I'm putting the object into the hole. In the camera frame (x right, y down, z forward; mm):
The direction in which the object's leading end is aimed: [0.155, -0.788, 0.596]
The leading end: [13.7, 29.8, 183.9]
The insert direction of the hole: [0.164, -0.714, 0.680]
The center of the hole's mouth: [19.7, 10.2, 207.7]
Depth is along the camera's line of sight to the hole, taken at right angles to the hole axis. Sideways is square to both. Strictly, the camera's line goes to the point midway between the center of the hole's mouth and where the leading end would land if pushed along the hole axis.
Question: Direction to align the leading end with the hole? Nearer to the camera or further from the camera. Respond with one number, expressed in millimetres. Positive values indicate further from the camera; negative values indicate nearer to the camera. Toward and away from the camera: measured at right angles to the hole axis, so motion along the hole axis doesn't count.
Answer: 4
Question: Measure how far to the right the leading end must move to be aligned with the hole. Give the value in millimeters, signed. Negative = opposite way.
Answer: 1
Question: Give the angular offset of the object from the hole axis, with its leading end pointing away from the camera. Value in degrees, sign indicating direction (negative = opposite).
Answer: -6
